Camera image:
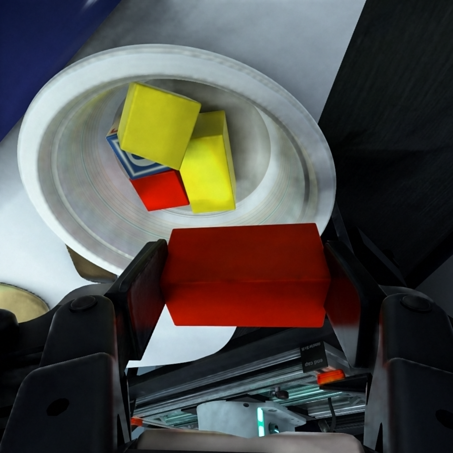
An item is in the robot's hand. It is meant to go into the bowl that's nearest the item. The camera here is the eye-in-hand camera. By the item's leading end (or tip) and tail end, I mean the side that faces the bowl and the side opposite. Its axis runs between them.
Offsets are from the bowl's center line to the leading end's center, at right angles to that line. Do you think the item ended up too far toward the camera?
Yes

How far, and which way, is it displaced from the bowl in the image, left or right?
31.2 mm right

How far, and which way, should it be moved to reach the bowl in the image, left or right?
31.2 mm left

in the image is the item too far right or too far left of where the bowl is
too far right

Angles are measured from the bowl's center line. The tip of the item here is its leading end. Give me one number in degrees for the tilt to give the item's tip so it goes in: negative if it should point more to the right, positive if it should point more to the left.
+2°

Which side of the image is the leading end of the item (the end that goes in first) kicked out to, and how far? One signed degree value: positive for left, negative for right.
-2°

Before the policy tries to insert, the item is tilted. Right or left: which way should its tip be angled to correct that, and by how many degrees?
Left, 2 degrees

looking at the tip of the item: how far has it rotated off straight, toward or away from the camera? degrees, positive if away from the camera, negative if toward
+7°

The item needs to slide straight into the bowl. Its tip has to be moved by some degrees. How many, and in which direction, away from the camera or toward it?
7 degrees, toward the camera.
